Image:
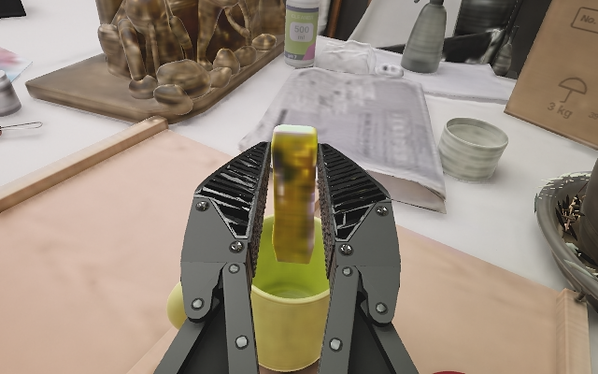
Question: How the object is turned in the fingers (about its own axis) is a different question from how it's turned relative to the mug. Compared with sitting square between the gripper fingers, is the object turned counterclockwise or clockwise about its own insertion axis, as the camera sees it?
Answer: Clockwise

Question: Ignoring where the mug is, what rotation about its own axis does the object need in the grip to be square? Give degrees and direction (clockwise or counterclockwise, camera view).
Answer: 6° counterclockwise

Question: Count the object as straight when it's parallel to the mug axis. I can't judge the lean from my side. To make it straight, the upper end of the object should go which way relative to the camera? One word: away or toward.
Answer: toward

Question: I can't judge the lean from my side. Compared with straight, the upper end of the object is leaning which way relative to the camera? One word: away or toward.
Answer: away

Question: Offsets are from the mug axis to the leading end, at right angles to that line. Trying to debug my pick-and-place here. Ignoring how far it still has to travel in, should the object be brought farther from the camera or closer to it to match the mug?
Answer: Farther

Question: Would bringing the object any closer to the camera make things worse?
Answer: Yes

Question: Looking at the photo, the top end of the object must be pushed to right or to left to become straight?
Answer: right

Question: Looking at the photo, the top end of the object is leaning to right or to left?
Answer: left

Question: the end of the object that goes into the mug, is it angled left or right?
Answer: right
